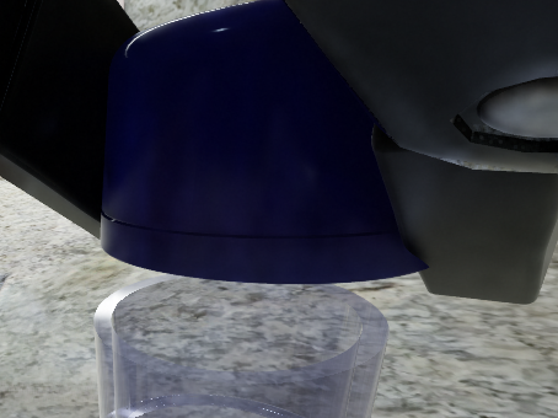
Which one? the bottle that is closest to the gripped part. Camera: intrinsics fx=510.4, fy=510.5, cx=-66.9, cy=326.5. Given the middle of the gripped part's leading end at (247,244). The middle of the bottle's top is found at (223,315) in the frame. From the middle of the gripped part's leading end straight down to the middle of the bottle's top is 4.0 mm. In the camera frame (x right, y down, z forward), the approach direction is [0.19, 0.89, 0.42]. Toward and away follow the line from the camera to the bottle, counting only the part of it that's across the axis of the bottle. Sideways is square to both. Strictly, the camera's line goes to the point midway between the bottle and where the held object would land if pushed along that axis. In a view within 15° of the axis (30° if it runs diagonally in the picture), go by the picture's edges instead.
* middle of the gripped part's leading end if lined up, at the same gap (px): (225,278)
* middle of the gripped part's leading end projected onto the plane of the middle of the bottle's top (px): (245,277)
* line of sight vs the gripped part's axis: 77.3°
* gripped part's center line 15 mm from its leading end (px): (268,96)
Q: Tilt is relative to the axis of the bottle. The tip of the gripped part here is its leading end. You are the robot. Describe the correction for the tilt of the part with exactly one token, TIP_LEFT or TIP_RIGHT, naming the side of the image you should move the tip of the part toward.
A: TIP_RIGHT
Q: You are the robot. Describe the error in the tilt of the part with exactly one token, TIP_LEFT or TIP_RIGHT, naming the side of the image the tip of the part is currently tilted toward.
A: TIP_LEFT
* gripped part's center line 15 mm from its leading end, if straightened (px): (258,98)
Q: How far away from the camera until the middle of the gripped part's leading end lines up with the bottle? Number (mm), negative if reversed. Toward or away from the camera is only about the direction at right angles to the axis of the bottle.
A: -10.0
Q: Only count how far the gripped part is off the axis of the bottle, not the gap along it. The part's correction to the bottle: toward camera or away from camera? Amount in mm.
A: Toward camera, 10.0 mm.
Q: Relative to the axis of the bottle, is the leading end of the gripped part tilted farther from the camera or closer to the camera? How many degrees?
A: 6.6° closer
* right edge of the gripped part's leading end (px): (437,249)
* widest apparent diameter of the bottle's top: 296 px
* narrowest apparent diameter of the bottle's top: 116 px
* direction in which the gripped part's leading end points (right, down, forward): [0.08, 0.93, 0.36]
